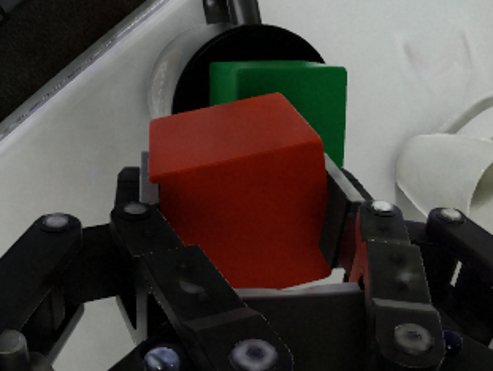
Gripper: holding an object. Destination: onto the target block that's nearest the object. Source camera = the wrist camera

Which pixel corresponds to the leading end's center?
(226, 164)
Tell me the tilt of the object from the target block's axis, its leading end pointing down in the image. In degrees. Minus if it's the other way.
-8.9
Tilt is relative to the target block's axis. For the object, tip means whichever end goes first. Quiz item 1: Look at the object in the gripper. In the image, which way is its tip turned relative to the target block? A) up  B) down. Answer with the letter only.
A
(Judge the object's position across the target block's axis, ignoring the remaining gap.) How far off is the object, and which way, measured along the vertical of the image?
11 mm toward the bottom
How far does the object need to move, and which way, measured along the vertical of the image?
11 mm toward the top
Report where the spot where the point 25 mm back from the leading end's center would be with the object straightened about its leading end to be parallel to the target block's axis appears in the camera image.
(245, 184)
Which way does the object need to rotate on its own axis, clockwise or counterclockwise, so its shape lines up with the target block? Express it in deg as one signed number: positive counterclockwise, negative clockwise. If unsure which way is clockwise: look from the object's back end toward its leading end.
-12.1
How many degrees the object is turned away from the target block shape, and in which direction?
12.1° counterclockwise
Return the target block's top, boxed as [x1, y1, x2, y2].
[236, 66, 348, 190]
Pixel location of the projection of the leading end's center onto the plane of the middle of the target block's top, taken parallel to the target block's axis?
(219, 157)
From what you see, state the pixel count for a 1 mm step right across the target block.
2.2
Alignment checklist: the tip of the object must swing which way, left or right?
left
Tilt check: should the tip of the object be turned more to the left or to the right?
left
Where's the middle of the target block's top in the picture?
(294, 127)
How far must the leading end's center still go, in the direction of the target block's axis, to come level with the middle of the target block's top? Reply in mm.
11 mm
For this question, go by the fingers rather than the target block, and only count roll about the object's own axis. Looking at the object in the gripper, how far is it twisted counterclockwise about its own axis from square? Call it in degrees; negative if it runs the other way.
+13.7
